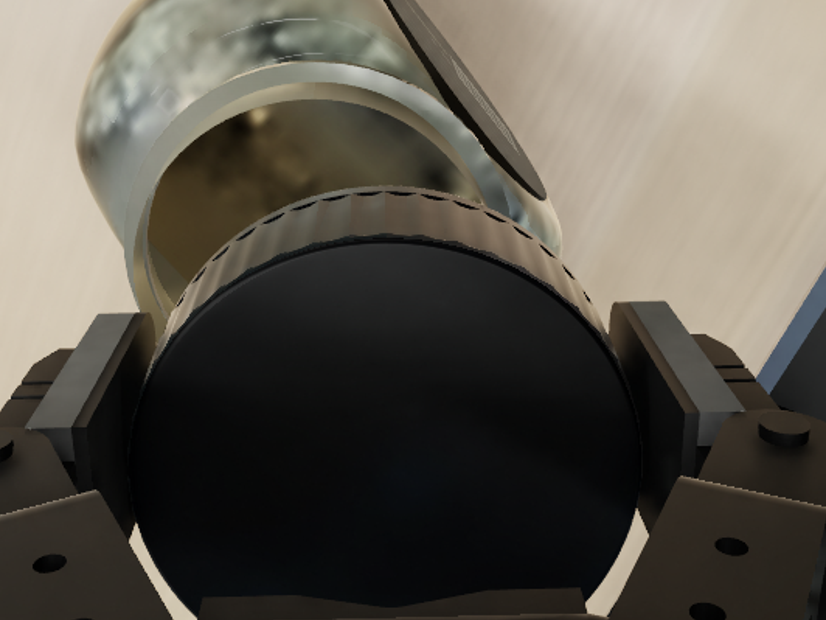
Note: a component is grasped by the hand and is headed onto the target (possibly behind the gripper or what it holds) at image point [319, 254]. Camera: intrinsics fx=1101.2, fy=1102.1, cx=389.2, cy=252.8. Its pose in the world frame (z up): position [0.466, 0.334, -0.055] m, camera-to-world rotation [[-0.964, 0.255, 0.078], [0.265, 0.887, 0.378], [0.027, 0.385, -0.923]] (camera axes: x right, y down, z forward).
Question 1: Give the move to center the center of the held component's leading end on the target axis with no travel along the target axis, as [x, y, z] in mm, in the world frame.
[6.6, -12.8, 0.0]
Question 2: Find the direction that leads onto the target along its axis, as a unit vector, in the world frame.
[0.00, 0.00, -1.00]
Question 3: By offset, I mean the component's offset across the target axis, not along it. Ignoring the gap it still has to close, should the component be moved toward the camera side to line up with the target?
Yes
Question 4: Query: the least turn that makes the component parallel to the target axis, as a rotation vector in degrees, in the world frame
[-4, 1, 0]
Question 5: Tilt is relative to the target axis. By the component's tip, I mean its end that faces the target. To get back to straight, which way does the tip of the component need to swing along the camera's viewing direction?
Toward the camera
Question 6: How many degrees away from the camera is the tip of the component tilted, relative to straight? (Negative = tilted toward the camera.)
4°
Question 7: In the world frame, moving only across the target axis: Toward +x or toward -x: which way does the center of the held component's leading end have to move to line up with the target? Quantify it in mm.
6.6 mm +x
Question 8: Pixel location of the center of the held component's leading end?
x=384, y=406
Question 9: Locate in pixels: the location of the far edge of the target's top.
x=318, y=423
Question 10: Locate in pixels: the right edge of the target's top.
x=514, y=257
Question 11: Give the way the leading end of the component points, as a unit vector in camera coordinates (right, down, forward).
[-0.02, -0.32, 0.95]
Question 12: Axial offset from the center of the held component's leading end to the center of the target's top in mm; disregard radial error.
29.8 mm
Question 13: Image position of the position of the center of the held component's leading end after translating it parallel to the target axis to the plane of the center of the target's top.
x=380, y=313
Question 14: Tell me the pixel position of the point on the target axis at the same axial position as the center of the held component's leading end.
x=312, y=339
